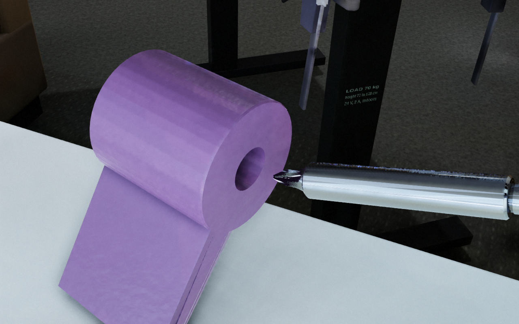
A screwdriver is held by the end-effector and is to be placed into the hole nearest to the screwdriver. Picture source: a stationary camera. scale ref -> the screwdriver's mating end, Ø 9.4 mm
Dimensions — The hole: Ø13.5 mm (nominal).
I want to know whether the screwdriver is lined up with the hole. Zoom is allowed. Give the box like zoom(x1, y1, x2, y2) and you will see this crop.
zoom(190, 70, 390, 270)
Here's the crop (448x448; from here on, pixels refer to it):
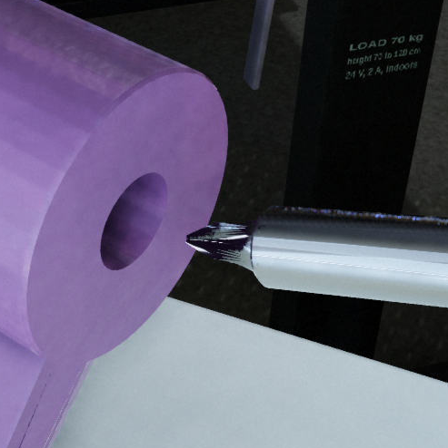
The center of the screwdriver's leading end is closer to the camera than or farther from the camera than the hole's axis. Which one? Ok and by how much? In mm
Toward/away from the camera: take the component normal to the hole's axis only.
closer, 4 mm
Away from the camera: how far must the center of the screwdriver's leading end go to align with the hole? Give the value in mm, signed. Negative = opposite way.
4
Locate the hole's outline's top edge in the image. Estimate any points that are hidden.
(160, 174)
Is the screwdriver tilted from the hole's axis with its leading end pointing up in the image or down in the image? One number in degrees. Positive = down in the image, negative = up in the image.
19
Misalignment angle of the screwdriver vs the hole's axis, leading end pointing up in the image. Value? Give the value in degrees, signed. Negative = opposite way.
-19
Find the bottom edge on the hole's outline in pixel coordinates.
(109, 269)
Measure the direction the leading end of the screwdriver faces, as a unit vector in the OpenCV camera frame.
[-0.82, -0.06, 0.57]
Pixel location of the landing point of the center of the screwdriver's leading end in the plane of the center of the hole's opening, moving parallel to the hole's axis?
(125, 206)
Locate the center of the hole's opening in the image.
(134, 221)
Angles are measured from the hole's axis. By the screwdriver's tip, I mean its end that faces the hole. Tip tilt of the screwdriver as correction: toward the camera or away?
As correction, the tip should be tilted 10° toward the camera.
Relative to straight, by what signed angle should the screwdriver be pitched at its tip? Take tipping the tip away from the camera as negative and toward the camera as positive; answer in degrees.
+10°
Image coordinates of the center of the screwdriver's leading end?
(187, 239)
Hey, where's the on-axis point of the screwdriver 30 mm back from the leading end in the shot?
(425, 260)
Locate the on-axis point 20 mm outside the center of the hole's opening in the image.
(267, 292)
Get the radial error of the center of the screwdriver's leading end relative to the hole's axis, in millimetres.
4 mm
